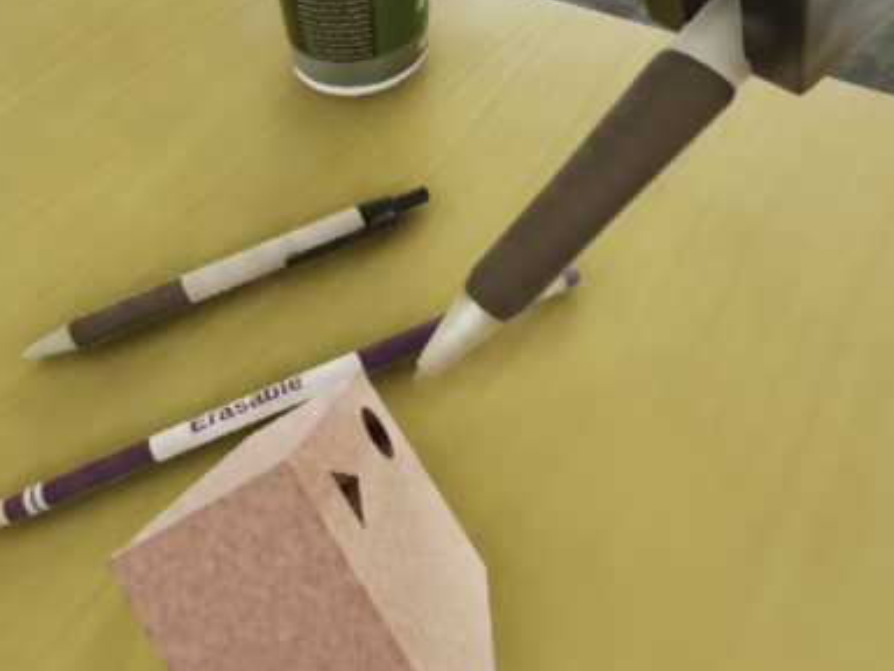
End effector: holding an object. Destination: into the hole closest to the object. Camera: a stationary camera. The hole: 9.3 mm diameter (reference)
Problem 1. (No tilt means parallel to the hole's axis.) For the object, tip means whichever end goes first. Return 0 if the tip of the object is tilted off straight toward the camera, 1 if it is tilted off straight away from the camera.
1
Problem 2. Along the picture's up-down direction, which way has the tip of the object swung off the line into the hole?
Downward
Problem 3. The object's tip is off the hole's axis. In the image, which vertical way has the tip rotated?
Down
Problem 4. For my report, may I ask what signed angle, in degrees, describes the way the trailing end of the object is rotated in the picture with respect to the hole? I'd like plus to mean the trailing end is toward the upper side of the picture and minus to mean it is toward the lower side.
+15°
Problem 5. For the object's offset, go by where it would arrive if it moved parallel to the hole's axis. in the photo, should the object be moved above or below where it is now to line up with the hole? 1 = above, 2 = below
2
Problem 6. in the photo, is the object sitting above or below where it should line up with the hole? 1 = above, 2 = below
1
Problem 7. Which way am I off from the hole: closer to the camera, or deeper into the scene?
Deeper into the scene.
